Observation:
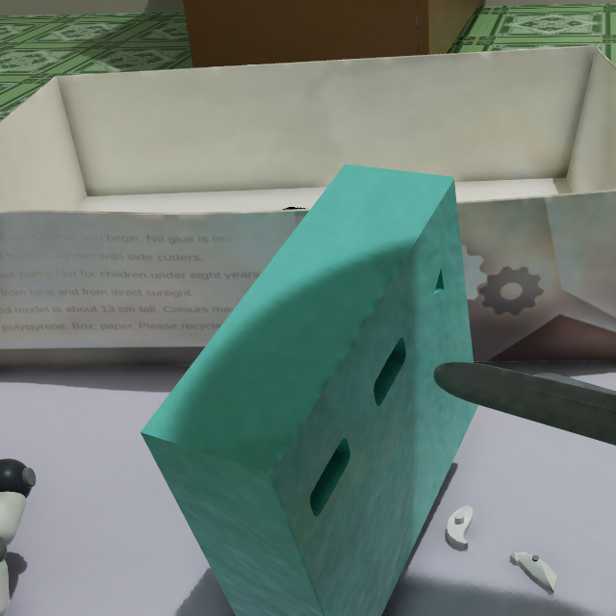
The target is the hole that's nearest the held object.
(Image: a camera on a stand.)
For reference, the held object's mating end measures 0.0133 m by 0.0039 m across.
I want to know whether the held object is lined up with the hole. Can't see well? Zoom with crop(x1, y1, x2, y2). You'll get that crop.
crop(276, 200, 616, 540)
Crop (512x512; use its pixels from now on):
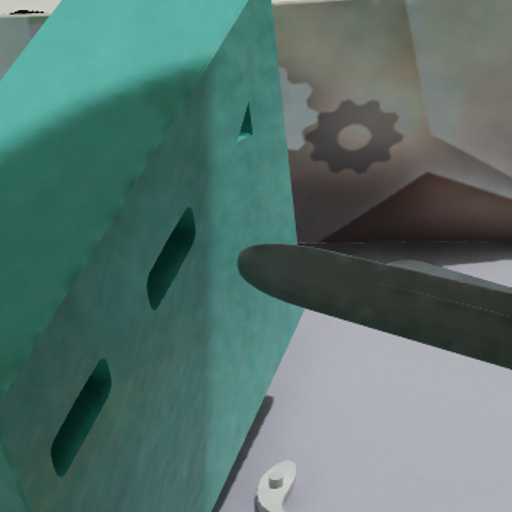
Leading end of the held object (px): [238, 258]
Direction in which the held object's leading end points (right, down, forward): [-0.87, -0.21, 0.44]
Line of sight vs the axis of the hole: 69°
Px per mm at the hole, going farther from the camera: 2.3
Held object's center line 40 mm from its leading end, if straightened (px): [506, 320]
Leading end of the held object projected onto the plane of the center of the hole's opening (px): [163, 241]
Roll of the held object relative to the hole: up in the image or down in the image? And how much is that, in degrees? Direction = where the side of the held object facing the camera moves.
Up, 15°
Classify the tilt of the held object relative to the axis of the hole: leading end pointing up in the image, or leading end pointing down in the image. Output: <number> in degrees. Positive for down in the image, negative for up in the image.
-2
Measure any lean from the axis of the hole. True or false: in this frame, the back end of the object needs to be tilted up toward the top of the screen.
True
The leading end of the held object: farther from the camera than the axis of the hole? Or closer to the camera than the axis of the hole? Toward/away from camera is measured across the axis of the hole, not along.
Closer
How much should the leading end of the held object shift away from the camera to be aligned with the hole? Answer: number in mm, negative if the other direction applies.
5.0
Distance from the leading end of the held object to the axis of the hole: 5.5 mm
